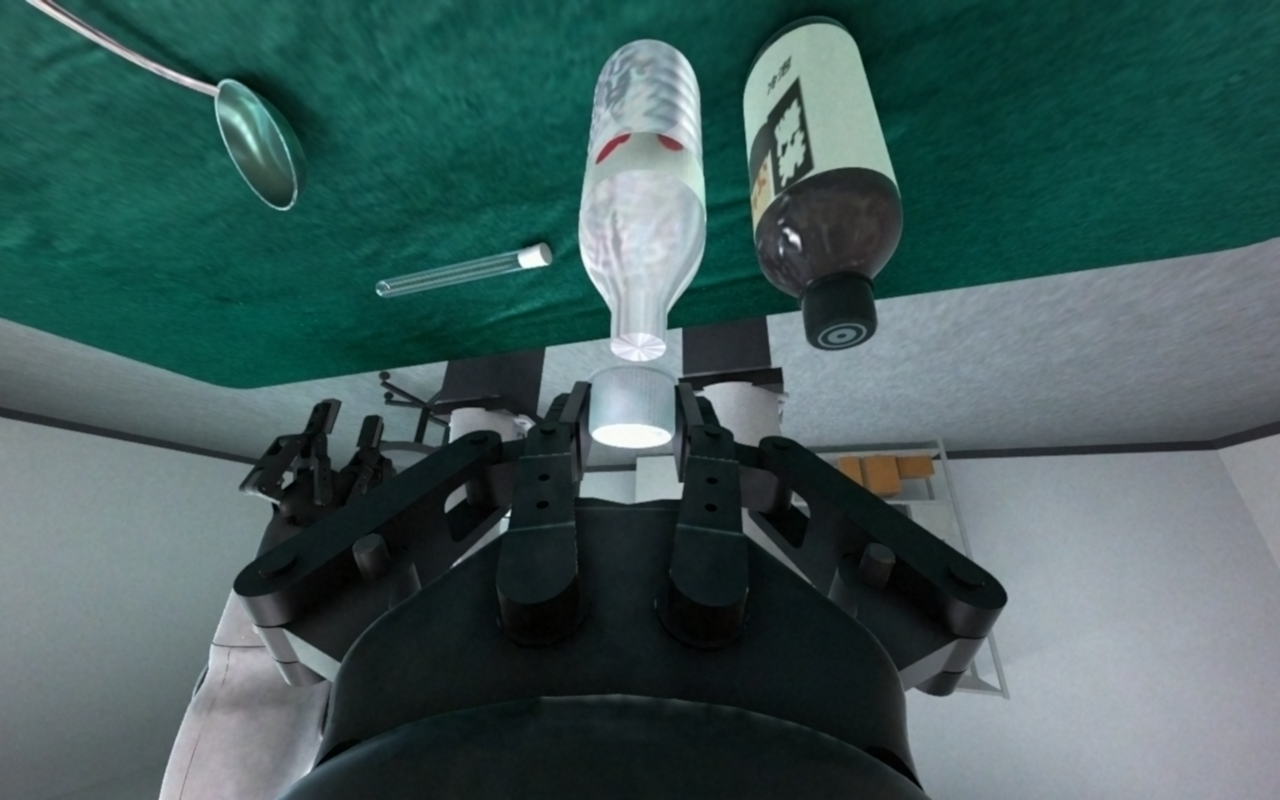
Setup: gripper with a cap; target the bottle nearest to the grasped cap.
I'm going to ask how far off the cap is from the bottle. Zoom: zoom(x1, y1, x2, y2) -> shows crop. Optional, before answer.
zoom(470, 210, 760, 500)
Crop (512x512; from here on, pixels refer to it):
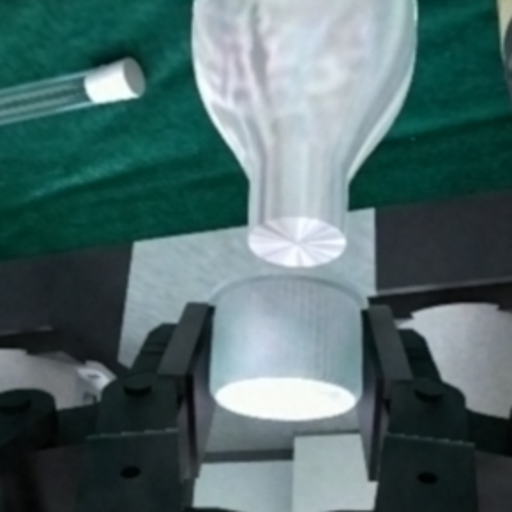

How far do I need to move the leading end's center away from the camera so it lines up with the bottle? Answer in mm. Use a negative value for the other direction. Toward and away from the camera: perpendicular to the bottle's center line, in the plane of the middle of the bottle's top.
24

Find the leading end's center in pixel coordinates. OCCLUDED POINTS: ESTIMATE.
[288, 304]

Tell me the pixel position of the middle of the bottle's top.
[296, 243]

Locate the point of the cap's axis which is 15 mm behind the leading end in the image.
[286, 368]

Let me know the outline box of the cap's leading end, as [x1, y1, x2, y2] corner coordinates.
[209, 267, 367, 334]

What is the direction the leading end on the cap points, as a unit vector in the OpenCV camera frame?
[0.02, -0.92, 0.38]

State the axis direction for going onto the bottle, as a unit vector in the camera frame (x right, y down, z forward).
[0.03, -0.93, 0.37]

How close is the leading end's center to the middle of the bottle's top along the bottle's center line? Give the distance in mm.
29 mm

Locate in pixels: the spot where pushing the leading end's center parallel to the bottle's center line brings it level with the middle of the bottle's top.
[292, 193]
